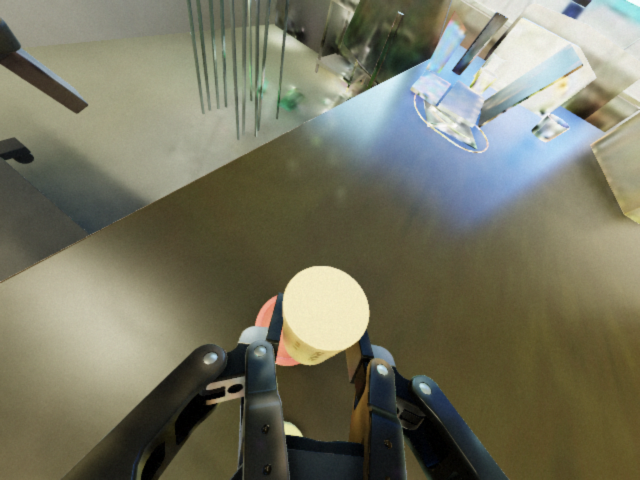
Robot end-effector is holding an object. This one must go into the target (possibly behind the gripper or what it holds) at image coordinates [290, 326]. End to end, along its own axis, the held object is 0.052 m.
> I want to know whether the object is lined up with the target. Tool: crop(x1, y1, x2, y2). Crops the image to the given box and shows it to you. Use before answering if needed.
crop(240, 290, 410, 460)
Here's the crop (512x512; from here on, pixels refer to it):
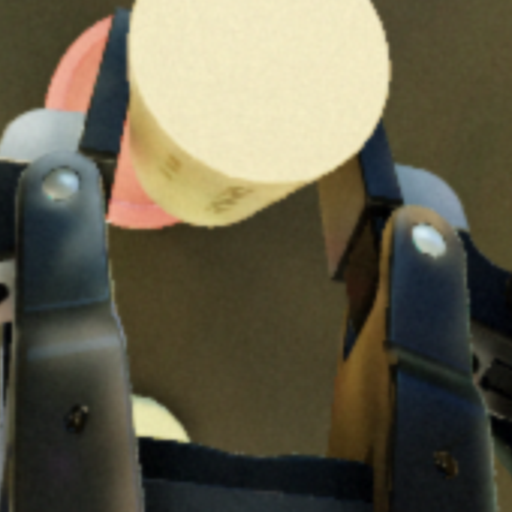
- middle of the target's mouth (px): (152, 108)
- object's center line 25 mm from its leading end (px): (231, 95)
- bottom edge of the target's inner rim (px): (146, 208)
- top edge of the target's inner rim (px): (158, 21)
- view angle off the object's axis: 20°
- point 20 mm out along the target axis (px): (166, 94)
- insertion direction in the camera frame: [-0.28, 0.50, 0.82]
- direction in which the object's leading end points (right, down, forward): [-0.22, 0.64, 0.73]
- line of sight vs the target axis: 13°
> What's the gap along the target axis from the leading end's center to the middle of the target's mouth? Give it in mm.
Unclear from nearly end-on: roughly 16 to 36 mm. A side view would help.
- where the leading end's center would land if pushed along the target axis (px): (189, 146)
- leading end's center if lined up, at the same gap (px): (168, 93)
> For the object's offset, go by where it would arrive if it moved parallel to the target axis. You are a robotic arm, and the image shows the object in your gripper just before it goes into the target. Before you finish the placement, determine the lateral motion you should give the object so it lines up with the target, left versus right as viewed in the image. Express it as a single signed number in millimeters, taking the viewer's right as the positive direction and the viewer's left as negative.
-10 mm
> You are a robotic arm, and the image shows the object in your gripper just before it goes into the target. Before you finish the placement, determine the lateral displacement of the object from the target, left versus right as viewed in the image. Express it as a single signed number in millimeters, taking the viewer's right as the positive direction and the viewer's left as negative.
+10 mm
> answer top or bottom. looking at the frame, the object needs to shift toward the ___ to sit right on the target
top
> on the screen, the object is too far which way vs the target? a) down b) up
a
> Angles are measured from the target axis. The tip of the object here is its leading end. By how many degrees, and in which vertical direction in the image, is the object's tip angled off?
10° down
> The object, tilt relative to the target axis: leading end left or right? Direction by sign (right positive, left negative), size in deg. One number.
4
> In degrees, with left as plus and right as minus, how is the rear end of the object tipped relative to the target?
+4°
